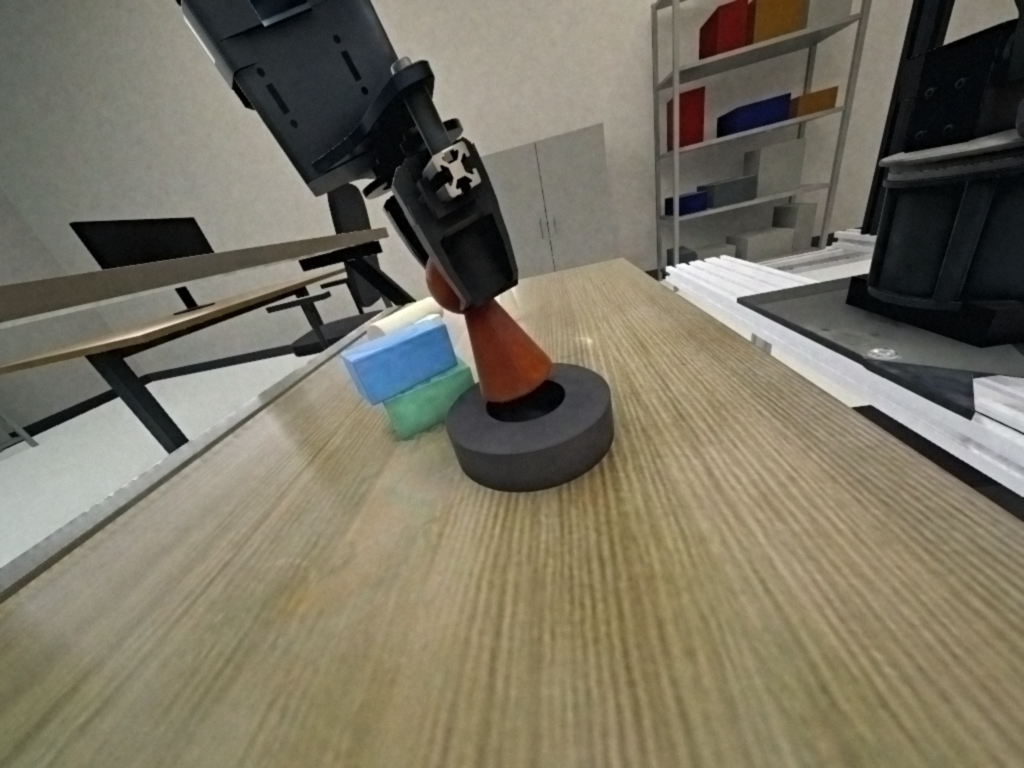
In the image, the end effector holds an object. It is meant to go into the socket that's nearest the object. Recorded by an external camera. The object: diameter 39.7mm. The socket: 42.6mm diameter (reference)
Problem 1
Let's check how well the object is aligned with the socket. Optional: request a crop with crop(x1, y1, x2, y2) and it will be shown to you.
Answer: crop(450, 270, 640, 460)
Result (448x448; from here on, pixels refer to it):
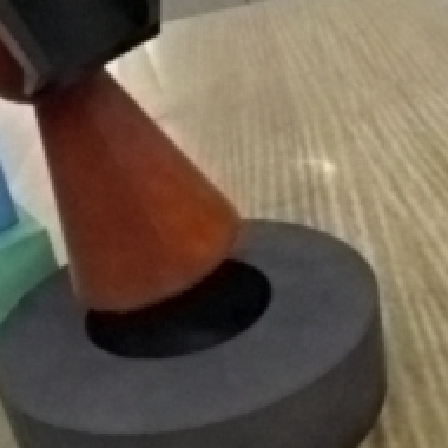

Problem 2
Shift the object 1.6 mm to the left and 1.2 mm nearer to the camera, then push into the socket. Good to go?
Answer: Not yet. That move goes the wrong way. Swing the object's top 12.7° to the right and 3.0° further from the camera, pivoting on its leading end. Shift the object 1.6 mm to the right and 1.2 mm nearer to the camera. Then guide it straight in.
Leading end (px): (157, 255)
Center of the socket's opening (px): (176, 303)
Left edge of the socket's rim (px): (84, 325)
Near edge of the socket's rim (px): (189, 354)
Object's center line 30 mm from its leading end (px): (96, 138)
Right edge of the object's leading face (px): (241, 217)
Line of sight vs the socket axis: 60.6°
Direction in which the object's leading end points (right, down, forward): [0.42, 0.77, 0.47]
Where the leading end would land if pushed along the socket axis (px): (169, 302)
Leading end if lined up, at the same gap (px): (165, 255)
